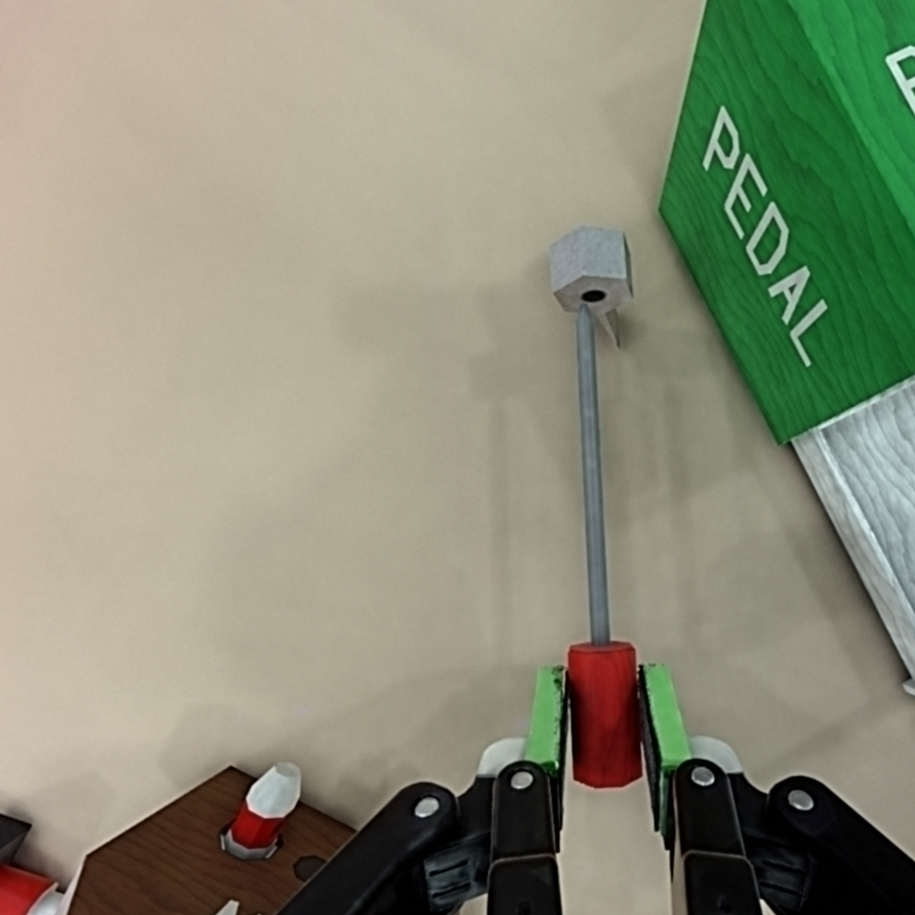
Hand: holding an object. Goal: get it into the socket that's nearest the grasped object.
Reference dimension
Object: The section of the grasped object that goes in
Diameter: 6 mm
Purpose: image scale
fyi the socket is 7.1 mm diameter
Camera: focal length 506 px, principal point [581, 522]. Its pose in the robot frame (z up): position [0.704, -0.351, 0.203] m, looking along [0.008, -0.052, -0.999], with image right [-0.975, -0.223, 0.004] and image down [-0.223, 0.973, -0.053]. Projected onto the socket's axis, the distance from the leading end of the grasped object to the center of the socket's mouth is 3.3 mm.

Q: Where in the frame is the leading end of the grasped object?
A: [583, 304]

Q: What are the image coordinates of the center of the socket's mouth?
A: [593, 296]

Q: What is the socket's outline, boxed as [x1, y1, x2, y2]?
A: [582, 290, 604, 301]

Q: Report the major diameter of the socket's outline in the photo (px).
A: 22

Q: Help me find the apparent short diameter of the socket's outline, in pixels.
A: 11

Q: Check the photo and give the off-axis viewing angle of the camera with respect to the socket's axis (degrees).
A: 63

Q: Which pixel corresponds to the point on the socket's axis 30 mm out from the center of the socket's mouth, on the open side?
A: [599, 388]

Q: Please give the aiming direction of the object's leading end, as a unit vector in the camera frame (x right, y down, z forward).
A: [-0.05, -1.00, 0.08]

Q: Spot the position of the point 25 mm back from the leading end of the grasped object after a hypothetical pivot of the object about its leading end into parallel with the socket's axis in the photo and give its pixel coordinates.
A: [588, 381]

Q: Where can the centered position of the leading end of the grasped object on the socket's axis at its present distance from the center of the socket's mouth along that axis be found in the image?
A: [594, 306]

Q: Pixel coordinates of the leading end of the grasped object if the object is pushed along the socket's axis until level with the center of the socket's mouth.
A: [582, 294]

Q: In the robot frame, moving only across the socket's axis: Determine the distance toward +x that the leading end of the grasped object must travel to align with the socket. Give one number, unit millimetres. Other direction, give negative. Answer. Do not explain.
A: -3.3

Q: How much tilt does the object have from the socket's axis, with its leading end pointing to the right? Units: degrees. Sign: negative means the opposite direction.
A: 1

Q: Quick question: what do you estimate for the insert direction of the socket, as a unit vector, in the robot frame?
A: [0.28, -0.96, 0.00]

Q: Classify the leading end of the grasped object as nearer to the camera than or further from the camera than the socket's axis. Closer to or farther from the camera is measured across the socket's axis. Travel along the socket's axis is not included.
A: nearer

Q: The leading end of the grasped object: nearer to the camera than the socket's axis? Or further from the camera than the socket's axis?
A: nearer

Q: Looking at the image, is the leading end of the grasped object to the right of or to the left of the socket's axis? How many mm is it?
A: 3.4 mm left

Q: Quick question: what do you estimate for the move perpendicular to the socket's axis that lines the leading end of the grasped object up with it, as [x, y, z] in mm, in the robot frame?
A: [-3.3, -1.0, -1.8]

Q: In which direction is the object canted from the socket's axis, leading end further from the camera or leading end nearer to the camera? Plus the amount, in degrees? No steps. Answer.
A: 2 degrees further

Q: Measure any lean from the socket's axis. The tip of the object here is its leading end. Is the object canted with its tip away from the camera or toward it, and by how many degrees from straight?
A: Tip away from the camera, 2°
